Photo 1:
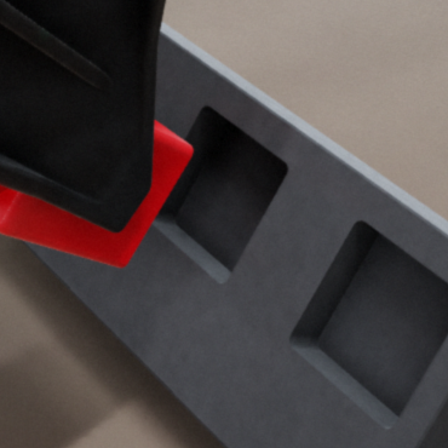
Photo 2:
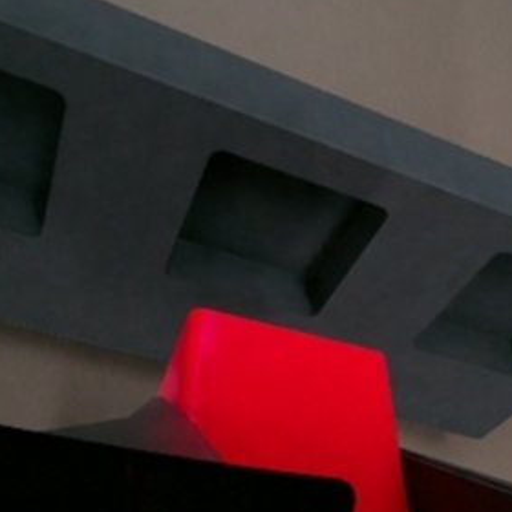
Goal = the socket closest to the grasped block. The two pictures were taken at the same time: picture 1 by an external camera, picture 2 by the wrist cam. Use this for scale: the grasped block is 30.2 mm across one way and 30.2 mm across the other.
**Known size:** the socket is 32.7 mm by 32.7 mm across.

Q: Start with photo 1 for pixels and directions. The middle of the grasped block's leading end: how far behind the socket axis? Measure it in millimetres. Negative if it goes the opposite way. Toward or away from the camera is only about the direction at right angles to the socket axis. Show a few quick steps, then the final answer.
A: Photo 1: leading end at (118, 178), socket at (213, 192)
Photo 2: leading end at (260, 392), socket at (270, 244)
Let g be the gap along the axis, d the offset away from photo 1's camera, and s the offset downward in photo 1
s ≈ 1.8 mm
In photo 1 it looks 20.9 mm out along the axis: 0.66 g + 0.75 d = 20.9
In photo 2 it looks -0.4 mm across the axis (right is positive): -1.0 d + 0.01 s = -0.4
Solving: g = 31.2 mm, d = 0.4 mm
Answer: +0.4

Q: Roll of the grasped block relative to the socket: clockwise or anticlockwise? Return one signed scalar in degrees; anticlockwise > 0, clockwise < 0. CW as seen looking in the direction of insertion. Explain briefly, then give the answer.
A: Across its leading end, its midline runs from (83, 237) to (154, 118)
Matched to the socket, that would run from (81, 235) to (155, 120)
So it's rolled about 2° anticlockwise
Answer: +2

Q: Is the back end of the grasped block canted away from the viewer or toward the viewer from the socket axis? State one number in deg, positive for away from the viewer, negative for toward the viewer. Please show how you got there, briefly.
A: If it were straight, the grasped block would be seen about 46° from end-on
It's seen about 44° from end-on
Its back end leans 46 - 44 = 2° toward the viewer, so its leading end points away from the viewer
Answer: -2

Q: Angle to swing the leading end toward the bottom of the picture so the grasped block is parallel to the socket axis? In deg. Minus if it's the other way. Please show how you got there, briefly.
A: Leading end at (118, 178)
10 mm back along its center line: (87, 166)
If it were straight, that would be at (85, 170)
The difference has a component of 4.6 px toward the top of the picture
At about 4.74 px/mm, that's 4.6 / 4.74 = 1.0 mm
Its back end leans asin(1.0 / 10) = 6° that way, so its leading end points toward the bottom of the picture
Answer: -6
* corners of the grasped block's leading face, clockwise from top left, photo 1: (113, 90), (197, 149), (123, 271), (45, 205)
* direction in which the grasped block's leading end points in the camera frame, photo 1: [0.51, 0.28, 0.81]
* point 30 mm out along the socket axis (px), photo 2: (263, 379)
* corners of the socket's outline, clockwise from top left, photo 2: (213, 146), (392, 211), (314, 319), (161, 275)
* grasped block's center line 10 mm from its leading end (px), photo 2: (260, 445)
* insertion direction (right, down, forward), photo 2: [0.01, -0.78, 0.62]
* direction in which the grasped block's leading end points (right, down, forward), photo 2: [-0.04, -0.72, 0.69]
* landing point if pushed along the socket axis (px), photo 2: (268, 251)
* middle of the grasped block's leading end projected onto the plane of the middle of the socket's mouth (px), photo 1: (211, 199)

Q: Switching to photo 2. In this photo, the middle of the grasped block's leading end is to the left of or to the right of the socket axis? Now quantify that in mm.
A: 0.3 mm left
